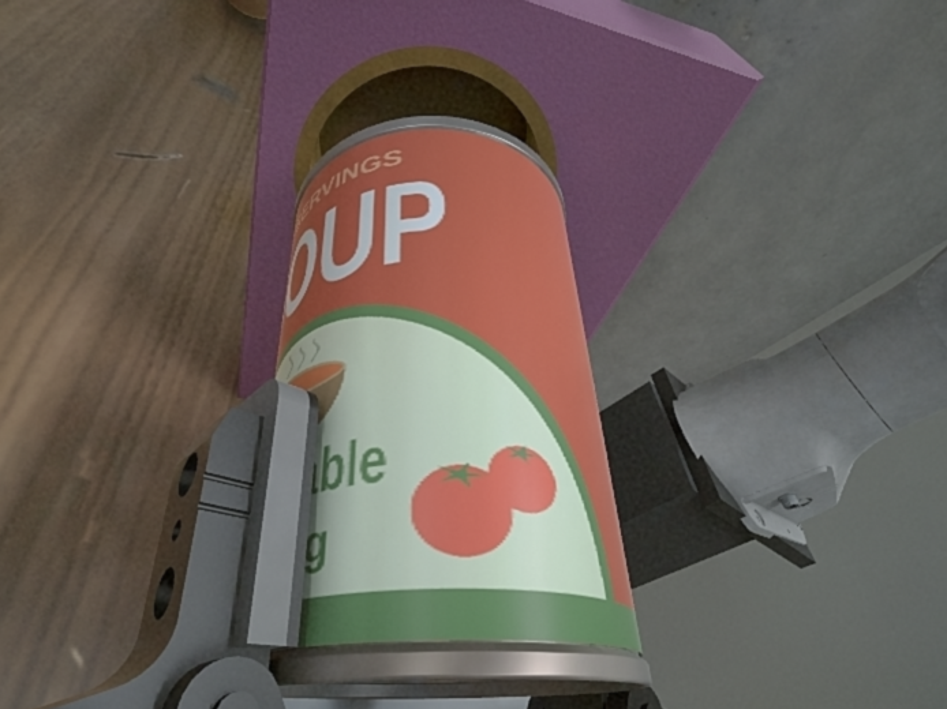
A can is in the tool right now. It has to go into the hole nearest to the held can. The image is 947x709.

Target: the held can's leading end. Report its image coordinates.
(429, 234)
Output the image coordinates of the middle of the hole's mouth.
(426, 191)
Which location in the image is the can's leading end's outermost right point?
(562, 228)
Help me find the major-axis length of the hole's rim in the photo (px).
232 px
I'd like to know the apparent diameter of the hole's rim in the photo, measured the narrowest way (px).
217 px
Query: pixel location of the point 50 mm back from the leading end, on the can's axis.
(433, 413)
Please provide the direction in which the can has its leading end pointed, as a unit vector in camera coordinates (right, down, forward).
[-0.01, -0.87, 0.49]
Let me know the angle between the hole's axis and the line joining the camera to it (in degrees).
28°
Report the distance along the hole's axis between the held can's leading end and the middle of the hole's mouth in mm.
31 mm
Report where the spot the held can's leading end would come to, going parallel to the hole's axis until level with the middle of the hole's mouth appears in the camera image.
(425, 174)
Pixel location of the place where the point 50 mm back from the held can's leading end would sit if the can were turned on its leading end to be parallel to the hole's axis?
(438, 379)
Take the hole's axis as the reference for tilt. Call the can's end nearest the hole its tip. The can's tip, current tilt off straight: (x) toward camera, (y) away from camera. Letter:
x
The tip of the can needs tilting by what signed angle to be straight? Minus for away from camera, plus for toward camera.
-13°
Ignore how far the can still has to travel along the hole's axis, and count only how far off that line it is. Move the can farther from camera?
Yes
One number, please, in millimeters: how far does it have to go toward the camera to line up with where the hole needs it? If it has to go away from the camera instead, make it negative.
-5 mm
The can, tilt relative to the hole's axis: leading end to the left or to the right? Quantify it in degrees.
right, 2°
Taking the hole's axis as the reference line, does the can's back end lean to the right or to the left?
left
